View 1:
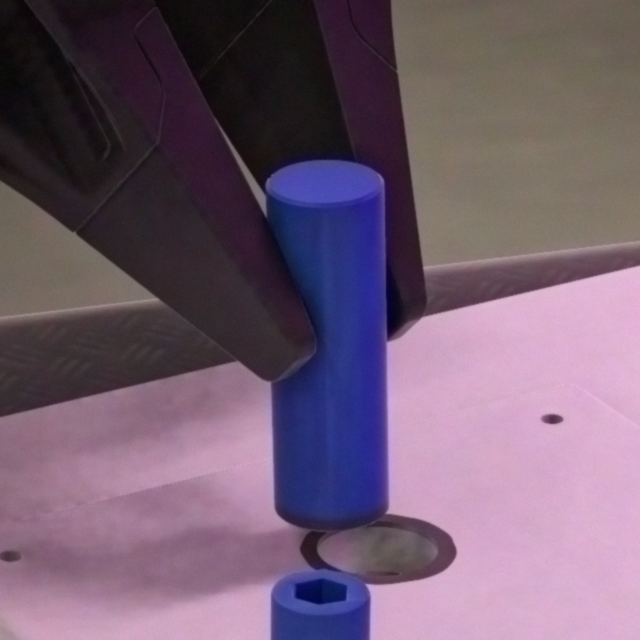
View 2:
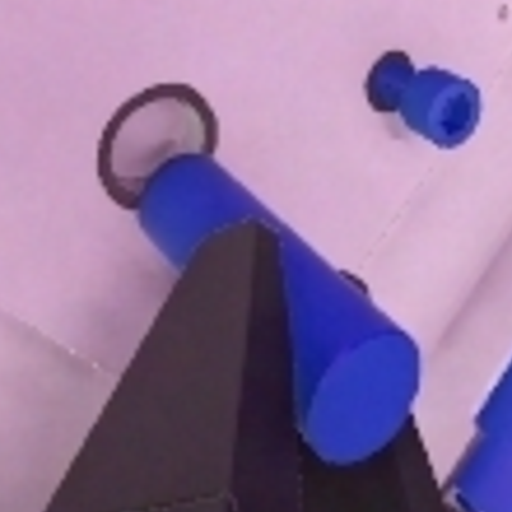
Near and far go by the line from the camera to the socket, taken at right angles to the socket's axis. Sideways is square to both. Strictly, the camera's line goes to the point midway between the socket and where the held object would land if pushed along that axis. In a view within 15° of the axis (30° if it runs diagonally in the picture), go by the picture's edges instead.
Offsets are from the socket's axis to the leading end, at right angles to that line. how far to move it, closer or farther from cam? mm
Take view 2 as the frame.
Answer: closer, 5.7 mm

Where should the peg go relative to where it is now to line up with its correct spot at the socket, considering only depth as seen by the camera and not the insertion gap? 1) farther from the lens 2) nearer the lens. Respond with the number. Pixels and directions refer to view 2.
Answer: 2

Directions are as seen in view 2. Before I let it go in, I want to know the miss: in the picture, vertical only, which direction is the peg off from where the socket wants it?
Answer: Down

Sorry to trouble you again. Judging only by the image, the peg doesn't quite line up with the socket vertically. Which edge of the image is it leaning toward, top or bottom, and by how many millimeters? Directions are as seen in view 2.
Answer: Bottom, 3.1 mm
